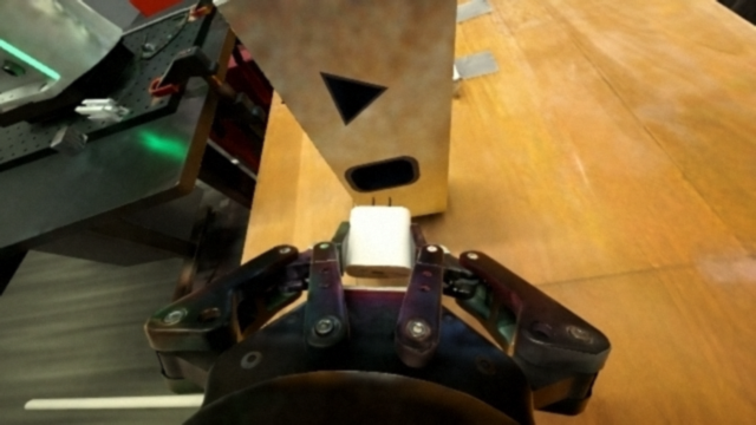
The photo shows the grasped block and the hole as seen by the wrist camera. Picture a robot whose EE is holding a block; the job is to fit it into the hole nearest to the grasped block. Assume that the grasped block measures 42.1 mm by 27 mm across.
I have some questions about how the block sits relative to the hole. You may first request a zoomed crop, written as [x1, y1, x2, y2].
[290, 130, 470, 310]
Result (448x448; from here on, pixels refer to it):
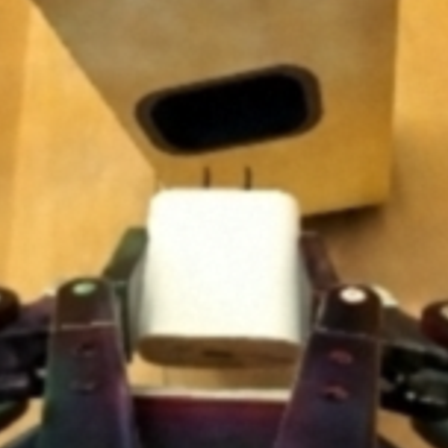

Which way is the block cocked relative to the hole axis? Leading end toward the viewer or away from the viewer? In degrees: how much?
6° away

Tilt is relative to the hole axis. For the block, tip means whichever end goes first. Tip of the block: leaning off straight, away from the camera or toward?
Away

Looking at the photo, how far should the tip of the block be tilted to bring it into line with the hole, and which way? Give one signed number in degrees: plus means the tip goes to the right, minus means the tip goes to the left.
-7°

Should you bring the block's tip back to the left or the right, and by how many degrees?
The left, 7°

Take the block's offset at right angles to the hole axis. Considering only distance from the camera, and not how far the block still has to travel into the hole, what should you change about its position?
Move it closer to the camera

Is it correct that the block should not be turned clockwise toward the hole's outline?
Yes

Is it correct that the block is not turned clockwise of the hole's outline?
No

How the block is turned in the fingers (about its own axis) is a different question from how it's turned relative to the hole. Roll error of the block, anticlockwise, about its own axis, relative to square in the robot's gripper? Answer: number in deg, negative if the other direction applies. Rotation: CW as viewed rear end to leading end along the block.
+3

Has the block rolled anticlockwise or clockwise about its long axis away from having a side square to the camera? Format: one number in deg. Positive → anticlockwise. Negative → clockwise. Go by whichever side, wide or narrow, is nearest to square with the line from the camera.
+5
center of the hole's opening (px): (230, 115)
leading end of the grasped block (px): (227, 170)
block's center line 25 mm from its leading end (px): (223, 241)
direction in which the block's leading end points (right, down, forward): [0.05, -0.85, 0.53]
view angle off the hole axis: 55°
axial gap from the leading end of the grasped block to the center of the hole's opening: 15.9 mm
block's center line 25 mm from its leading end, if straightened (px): (234, 245)
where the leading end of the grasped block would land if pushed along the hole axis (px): (223, 127)
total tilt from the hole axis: 9°
